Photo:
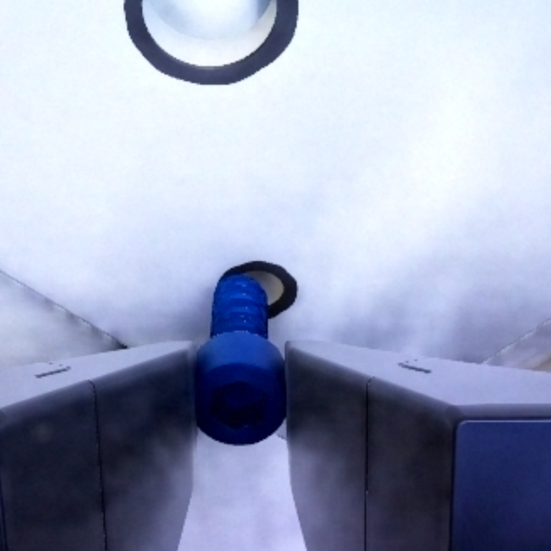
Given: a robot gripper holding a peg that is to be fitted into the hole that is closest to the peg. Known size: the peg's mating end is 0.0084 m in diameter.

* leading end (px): (240, 297)
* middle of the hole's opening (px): (256, 291)
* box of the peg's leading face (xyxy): [213, 273, 267, 321]
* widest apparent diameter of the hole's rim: 56 px
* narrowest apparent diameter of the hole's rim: 41 px
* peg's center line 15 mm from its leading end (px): (240, 347)
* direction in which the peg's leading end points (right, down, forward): [0.04, -0.40, 0.92]
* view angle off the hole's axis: 43°
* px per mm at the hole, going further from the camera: 4.6
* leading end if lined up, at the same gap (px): (256, 308)
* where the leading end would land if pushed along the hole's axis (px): (239, 280)
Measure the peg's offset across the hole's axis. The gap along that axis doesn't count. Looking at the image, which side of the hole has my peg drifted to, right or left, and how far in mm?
Left, 2.5 mm
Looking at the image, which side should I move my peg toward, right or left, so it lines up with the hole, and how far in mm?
Right, 2.5 mm
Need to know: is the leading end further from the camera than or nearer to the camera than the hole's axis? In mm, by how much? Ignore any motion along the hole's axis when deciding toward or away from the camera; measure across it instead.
2.3 mm nearer
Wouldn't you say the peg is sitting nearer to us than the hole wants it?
Yes
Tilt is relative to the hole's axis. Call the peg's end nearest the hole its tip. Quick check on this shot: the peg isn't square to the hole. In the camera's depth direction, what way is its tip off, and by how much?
Away from the camera, 16°
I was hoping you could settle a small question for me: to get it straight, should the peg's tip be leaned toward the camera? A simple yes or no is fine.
Yes
